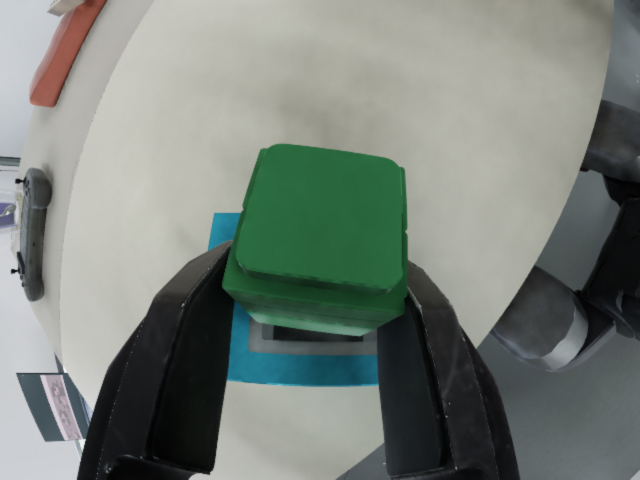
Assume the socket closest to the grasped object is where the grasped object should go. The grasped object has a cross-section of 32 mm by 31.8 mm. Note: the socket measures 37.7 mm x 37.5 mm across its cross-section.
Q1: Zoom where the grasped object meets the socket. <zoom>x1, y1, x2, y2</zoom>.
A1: <zoom>170, 130, 430, 390</zoom>
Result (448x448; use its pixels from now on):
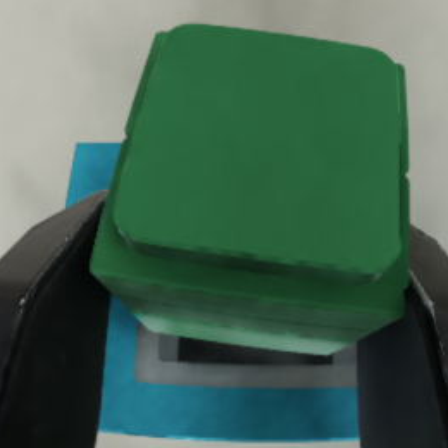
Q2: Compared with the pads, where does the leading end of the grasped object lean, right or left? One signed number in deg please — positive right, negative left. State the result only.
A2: -1
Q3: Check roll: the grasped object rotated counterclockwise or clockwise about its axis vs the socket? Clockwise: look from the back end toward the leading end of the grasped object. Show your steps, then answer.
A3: Across its leading end, its midline runs from (163, 245) to (338, 269)
Matched to the socket, that would run from (162, 254) to (338, 259)
So it's rolled about 6° clockwise
Answer: Clockwise
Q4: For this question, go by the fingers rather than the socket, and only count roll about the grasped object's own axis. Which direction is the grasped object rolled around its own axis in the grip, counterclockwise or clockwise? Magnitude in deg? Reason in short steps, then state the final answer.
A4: Across its leading end, its midline runs from (163, 245) to (338, 269)
Square in the fingers, that would run from (162, 253) to (338, 260)
So it's rolled about 6° clockwise
Answer: Clockwise, 6°
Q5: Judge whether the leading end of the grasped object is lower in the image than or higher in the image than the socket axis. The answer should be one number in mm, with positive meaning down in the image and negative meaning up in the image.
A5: -0.1
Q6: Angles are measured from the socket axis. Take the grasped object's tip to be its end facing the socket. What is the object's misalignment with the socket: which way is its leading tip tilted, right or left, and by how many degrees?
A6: Left, 2 degrees
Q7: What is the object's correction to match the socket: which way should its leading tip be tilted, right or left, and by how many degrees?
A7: Right, 2 degrees
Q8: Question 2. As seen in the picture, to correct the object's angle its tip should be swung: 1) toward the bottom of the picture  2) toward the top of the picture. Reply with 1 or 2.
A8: 2
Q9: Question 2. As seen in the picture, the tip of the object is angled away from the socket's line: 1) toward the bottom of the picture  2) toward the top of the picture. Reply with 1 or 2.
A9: 1
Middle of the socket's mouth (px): (258, 269)
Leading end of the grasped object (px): (250, 257)
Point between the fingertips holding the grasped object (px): (251, 202)
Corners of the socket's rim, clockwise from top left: (170, 179), (349, 183), (356, 364), (157, 360)
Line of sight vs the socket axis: 13°
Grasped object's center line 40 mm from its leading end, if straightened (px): (252, 158)
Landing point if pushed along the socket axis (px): (250, 268)
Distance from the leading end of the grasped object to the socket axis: 1.5 mm
